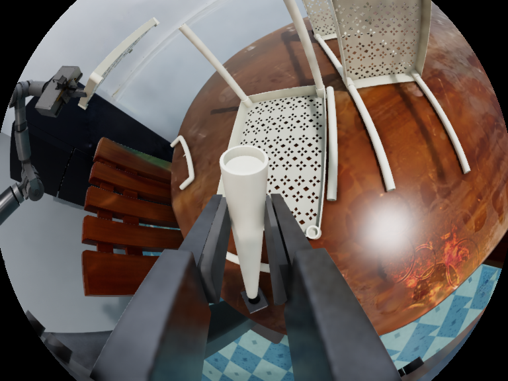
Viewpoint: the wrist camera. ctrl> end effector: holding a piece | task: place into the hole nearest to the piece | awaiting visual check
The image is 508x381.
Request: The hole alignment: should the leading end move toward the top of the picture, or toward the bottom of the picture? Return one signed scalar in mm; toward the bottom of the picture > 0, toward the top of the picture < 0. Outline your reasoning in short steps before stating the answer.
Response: Leading end at [252, 293], hole at [254, 298]
Gap along the axis ≈ 5.4 mm
Pushed straight in, it lands at [252, 294]
Its miss has a component of 3.9 px toward the top of the picture
Scale that way ≈ 0.62 px/mm
Offset = 3.9 / 0.62 = 6.3 mm
Final answer: +6.3

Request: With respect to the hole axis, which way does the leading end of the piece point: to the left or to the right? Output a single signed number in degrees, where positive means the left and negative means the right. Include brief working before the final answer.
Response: Leading end at [252, 293]
50 mm back along its center line: [251, 287]
If it were straight, that would be at [251, 288]
The difference has a component of 0.5 px to the right
At about 0.81 px/mm, that's 0.5 / 0.81 = 0.6 mm
Its tail end leans asin(0.6 / 50) = 1° that way, so its leading end points to the left
Final answer: +1

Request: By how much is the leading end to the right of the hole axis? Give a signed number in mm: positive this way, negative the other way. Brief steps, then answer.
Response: Leading end at [252, 293], hole at [254, 298]
Gap along the axis ≈ 5.4 mm
Pushed straight in, it lands at [252, 294]
Its miss has a component of 1.8 px to the left
Scale that way ≈ 0.66 px/mm
Offset = 1.8 / 0.66 = 2.7 mm
Final answer: -2.7

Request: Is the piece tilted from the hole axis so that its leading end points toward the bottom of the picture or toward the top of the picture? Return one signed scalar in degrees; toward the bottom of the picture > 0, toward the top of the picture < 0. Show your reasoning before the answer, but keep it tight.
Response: Leading end at [252, 293]
50 mm back along its center line: [251, 287]
If it were straight, that would be at [251, 288]
The difference has a component of 0.4 px toward the top of the picture
At about 0.75 px/mm, that's 0.4 / 0.75 = 0.5 mm
Its tail end leans asin(0.5 / 50) = 1° that way, so its leading end points toward the bottom of the picture
Final answer: +1

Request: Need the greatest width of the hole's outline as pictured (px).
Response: 13

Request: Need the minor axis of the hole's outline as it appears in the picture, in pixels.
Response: 12

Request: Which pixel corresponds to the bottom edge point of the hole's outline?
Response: [254, 304]

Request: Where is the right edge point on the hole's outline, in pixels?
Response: [260, 298]

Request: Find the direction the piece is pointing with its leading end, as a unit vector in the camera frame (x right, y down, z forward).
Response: [0.00, 0.67, 0.74]

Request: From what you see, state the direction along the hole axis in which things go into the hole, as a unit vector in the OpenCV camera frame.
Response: [0.01, 0.66, 0.75]
